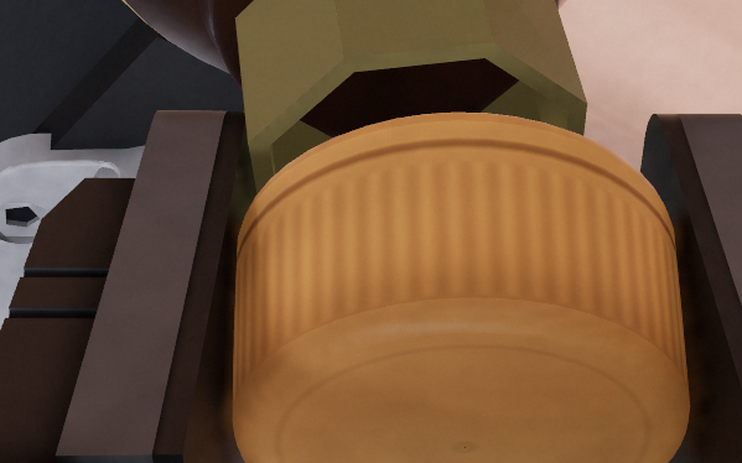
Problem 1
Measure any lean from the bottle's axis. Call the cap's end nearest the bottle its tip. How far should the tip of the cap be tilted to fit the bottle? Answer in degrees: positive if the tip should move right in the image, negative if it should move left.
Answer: -8.3°
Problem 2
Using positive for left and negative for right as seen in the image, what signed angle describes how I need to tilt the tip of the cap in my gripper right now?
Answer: 8.3°
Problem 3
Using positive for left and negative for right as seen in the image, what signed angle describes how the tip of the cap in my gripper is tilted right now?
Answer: -8.3°
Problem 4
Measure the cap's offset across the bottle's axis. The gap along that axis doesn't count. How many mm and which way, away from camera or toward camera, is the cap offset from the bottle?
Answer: 2.6 mm away from the camera.
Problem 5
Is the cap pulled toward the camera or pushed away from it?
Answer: pushed
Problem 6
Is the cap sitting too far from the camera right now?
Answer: Yes
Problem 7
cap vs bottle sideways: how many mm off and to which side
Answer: 1.3 mm, right
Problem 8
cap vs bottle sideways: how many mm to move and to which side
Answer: 1.3 mm, left
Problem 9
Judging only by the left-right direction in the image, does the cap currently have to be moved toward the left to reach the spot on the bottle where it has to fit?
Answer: Yes
